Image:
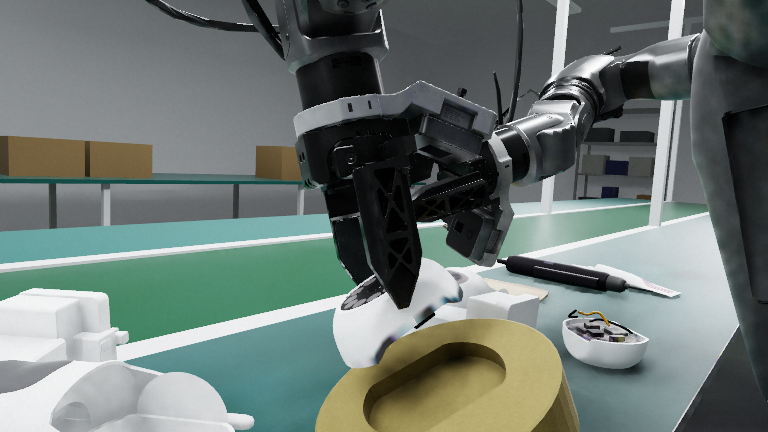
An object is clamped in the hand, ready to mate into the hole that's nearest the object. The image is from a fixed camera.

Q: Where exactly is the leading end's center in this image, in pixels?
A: (403, 324)
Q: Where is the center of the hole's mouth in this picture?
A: (432, 384)
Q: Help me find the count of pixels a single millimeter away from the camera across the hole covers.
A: 1.0
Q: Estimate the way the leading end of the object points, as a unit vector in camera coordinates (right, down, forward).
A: [0.51, 0.85, 0.12]
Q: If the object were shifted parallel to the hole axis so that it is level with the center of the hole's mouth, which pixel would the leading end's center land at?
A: (418, 363)
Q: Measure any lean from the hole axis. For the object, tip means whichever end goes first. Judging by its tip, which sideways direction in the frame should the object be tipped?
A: Left
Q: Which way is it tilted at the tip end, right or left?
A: right
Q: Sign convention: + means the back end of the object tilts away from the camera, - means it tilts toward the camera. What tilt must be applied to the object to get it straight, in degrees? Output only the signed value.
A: -6
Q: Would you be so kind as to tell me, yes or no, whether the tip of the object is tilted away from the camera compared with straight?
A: No
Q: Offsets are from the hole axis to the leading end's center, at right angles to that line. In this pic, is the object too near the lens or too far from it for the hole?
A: Too far
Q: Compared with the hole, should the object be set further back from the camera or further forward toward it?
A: Further forward
